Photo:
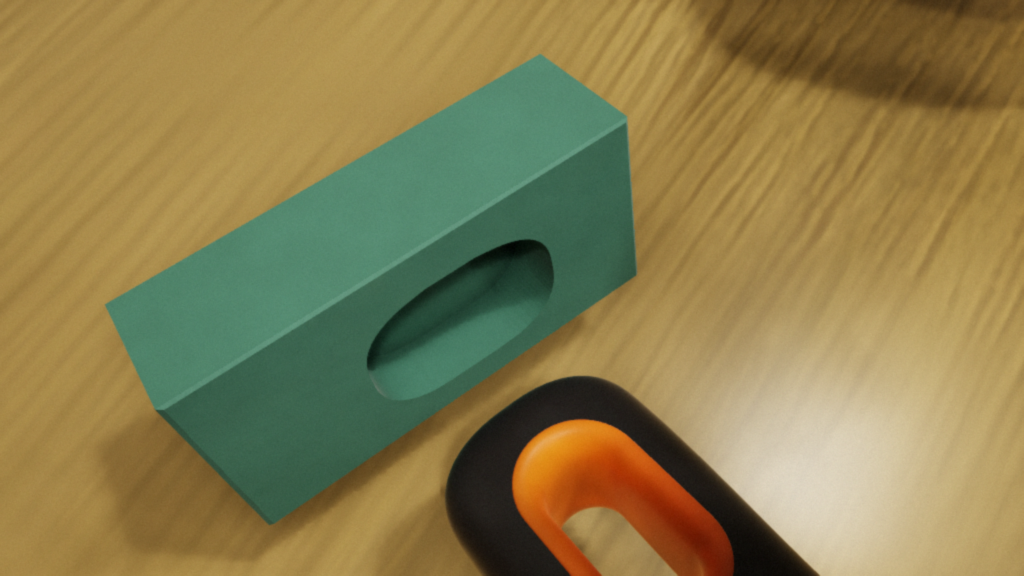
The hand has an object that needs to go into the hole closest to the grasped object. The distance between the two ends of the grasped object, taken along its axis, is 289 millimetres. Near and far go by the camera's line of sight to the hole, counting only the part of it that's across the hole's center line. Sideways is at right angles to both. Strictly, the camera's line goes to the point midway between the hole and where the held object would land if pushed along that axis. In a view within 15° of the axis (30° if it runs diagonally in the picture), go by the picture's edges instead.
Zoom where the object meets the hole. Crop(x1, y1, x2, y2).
crop(220, 56, 740, 576)
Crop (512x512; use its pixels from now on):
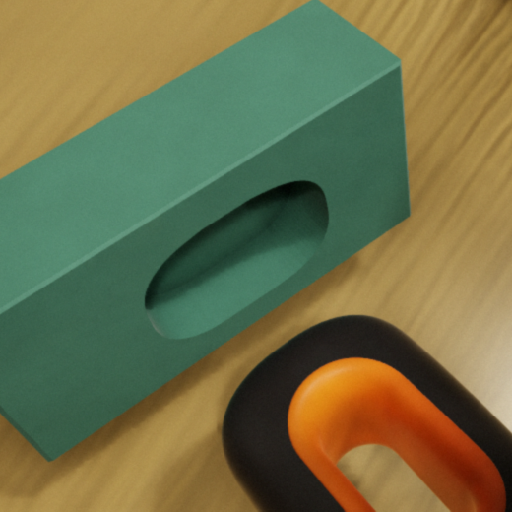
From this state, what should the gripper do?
Shift the object 6 mm to the right and 10 mm toward the viewer. Then guide it straight in.
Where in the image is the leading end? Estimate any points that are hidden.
(287, 363)
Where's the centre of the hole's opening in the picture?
(241, 260)
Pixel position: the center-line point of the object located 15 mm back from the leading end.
(339, 425)
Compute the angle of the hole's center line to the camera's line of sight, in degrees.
54
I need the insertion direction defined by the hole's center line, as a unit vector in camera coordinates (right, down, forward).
[-0.57, -0.59, 0.58]
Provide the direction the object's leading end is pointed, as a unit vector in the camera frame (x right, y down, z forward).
[-0.58, -0.57, 0.59]
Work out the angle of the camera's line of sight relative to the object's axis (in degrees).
61
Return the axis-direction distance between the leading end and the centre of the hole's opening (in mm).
16
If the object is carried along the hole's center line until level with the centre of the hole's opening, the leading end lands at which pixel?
(237, 304)
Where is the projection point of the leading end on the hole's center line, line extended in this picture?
(294, 320)
